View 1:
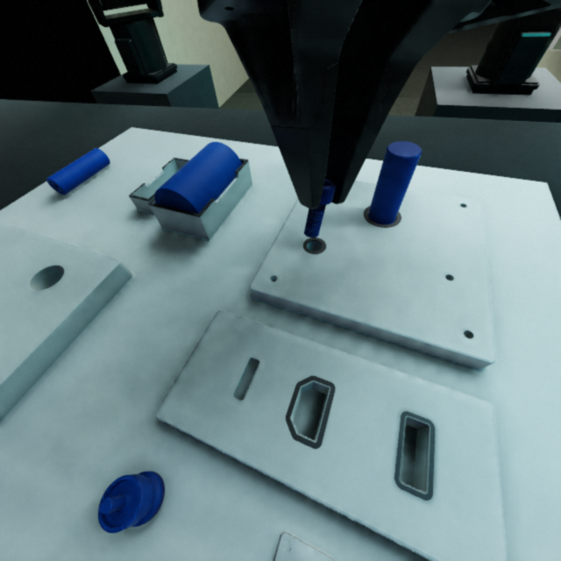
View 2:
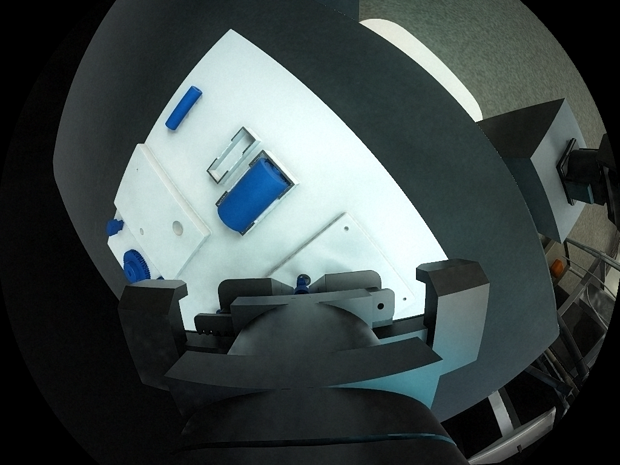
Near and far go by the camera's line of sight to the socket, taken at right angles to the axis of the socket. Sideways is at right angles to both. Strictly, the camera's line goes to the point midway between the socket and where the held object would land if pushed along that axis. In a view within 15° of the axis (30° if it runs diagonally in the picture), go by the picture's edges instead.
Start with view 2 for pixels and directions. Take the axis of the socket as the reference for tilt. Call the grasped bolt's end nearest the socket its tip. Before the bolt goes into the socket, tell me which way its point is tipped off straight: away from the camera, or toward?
Away
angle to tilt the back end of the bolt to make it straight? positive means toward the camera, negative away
-9°
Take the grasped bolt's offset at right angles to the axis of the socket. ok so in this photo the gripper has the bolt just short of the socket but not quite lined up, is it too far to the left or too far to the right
too far to the left
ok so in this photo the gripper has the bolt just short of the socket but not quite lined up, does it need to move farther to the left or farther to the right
farther to the right
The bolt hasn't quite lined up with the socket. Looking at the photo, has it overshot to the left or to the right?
It has overshot to the left.
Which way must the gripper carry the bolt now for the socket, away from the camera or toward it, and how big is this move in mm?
Away from the camera, 2 mm.
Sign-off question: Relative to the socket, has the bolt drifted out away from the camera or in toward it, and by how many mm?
In toward the camera, 2 mm
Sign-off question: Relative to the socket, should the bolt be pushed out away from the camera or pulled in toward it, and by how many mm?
Out away from the camera, 2 mm
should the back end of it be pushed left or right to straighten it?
left
